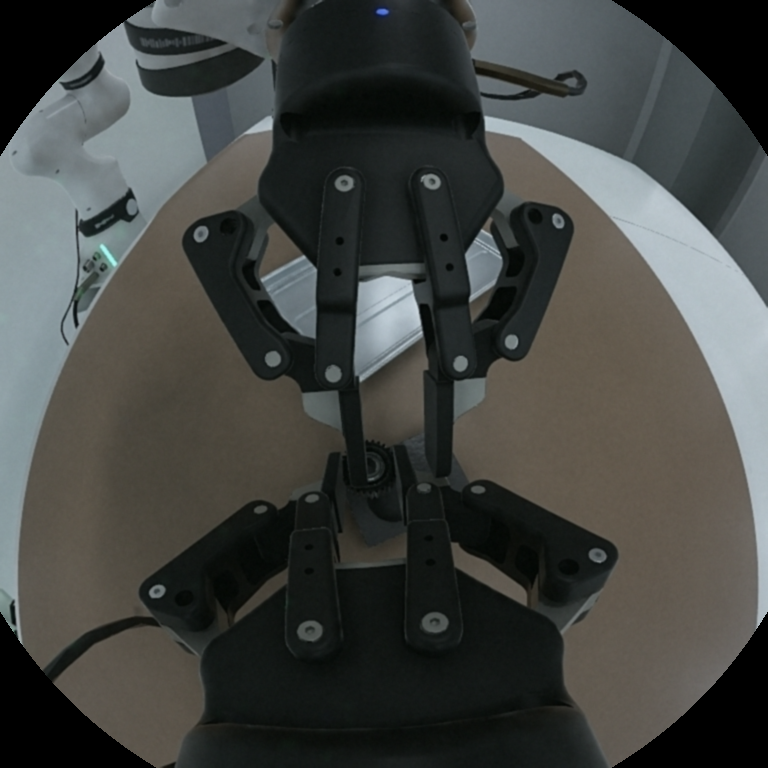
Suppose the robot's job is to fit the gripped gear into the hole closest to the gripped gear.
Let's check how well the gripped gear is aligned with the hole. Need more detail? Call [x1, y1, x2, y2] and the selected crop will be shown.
[300, 400, 450, 550]
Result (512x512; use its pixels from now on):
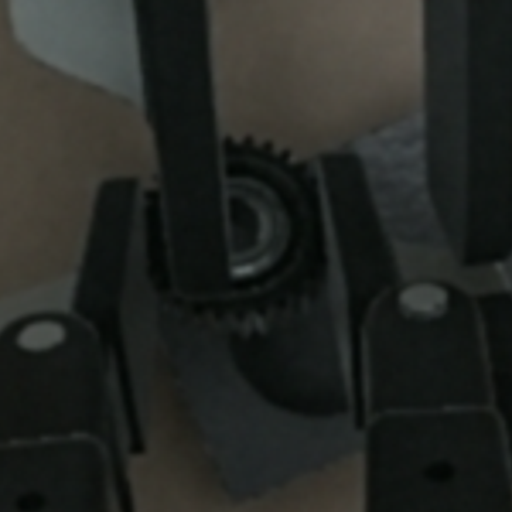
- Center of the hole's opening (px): (319, 325)
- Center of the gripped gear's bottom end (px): (238, 250)
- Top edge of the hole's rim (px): (318, 236)
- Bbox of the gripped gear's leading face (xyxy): [145, 164, 332, 341]
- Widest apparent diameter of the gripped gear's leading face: 188 px
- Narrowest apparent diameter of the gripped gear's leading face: 175 px
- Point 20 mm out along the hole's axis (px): (326, 303)
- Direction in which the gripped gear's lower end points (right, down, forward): [0.02, 0.56, 0.83]
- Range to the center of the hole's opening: 17.3 cm
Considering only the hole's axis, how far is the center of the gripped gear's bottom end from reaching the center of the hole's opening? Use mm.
Can't tell exactly from nearly end-on: probably 0 to 17 mm. A look from the side would settle it.
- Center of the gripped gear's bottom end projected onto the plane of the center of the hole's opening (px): (241, 268)
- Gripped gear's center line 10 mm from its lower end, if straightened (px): (237, 235)
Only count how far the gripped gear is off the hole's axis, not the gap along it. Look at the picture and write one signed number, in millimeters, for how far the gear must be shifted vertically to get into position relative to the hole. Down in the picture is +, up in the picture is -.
+9.4 mm
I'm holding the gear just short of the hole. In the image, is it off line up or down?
up
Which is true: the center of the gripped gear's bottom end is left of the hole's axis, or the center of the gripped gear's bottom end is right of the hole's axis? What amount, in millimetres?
Left, 12.8 mm
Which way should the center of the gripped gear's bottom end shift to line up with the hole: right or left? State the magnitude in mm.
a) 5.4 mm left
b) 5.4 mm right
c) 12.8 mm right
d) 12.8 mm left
c
